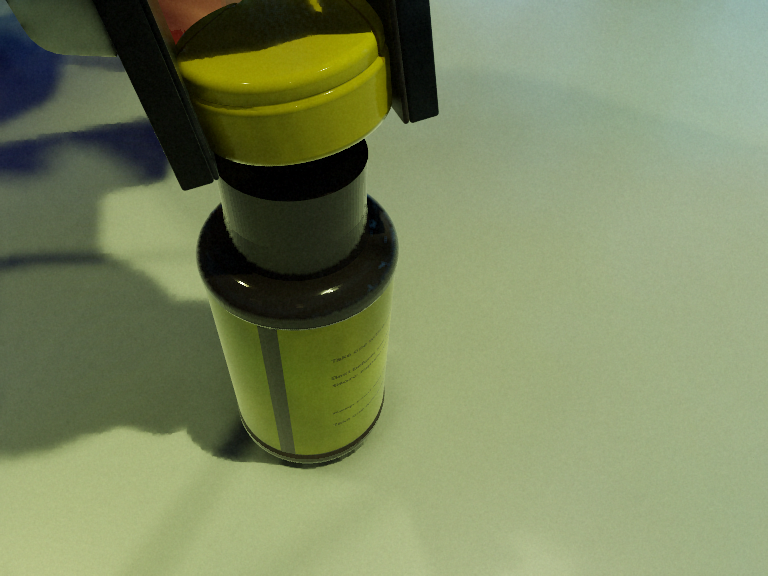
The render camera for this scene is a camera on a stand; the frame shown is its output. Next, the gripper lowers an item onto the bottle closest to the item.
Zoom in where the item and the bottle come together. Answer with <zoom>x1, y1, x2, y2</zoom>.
<zoom>110, 0, 380, 270</zoom>
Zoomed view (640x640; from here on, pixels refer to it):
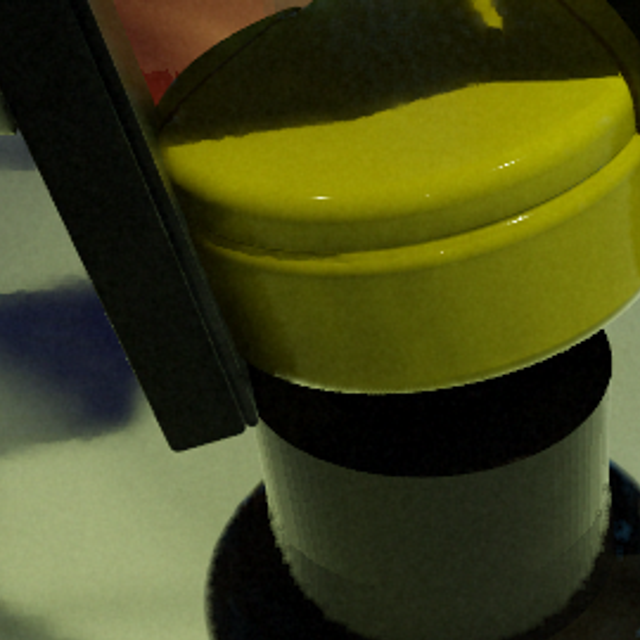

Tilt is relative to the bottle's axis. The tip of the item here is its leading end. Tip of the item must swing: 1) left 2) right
1

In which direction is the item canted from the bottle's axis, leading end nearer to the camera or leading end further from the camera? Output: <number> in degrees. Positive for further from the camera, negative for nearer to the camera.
-3

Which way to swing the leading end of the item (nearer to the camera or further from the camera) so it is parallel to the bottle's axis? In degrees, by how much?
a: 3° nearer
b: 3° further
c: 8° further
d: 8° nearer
b

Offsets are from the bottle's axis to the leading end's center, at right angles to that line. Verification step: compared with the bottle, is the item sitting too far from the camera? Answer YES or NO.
YES

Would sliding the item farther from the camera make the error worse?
Yes

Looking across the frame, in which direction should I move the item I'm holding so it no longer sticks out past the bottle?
To the left.

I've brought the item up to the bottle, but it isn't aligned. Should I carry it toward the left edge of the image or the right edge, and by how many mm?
The left edge, 2 mm

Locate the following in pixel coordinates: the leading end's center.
(440, 253)

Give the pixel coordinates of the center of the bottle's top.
(429, 355)

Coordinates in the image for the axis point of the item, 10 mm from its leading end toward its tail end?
(413, 143)

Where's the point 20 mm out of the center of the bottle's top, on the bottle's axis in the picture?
(408, 144)

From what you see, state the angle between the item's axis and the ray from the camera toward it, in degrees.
61°

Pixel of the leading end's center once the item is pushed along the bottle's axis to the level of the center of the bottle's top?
(447, 333)
